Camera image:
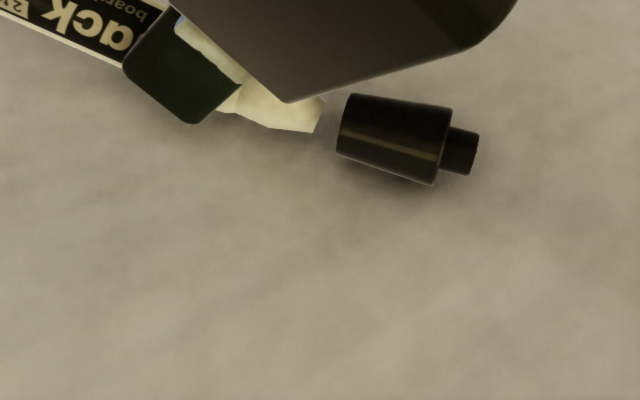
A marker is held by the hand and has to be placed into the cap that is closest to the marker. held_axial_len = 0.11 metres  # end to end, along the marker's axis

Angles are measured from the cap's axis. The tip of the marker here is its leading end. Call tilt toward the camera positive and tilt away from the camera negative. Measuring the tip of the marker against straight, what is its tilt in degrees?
-9.3°
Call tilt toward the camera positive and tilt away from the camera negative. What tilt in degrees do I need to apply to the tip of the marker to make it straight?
+9.3°
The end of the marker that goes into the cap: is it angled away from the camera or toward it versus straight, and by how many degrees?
Away from the camera, 9.3°
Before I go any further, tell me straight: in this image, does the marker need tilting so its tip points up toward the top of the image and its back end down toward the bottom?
Yes
